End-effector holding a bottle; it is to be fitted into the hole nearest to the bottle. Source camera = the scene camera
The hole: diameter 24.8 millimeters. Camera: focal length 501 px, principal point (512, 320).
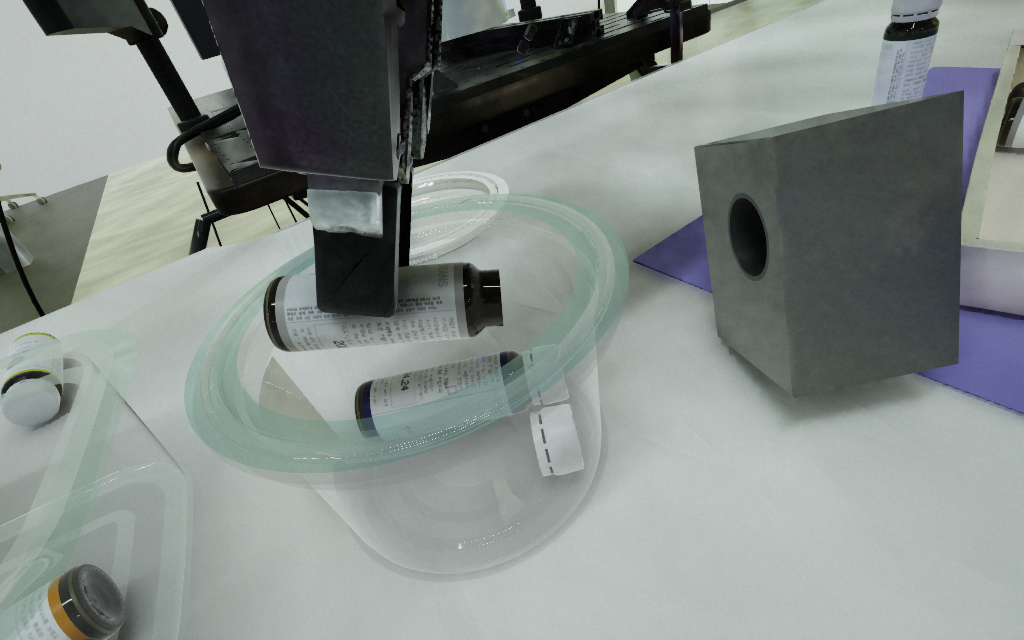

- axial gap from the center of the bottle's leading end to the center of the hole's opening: 79.0 mm
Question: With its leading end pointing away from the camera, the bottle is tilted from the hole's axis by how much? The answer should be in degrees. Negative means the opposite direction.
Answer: 4
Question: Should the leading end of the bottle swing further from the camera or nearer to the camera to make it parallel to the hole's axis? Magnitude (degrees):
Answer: nearer, 4°
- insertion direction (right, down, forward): [0.97, -0.22, -0.06]
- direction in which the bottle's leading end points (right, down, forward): [1.00, -0.08, 0.02]
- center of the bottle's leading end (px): (501, 297)
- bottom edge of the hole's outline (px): (755, 276)
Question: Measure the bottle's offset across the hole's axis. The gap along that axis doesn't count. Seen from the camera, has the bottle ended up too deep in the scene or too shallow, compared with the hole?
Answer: Too shallow
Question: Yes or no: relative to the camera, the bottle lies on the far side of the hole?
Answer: No
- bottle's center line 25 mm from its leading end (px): (422, 303)
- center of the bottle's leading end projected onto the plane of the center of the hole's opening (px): (750, 239)
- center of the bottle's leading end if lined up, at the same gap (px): (501, 294)
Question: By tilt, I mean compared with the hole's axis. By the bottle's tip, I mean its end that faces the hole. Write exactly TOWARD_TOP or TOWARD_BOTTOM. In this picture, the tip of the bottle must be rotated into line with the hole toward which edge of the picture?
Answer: TOWARD_TOP
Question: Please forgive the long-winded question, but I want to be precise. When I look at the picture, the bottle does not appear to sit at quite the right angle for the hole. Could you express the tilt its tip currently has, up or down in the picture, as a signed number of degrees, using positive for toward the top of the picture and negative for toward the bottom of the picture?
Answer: -9°
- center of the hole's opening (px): (747, 237)
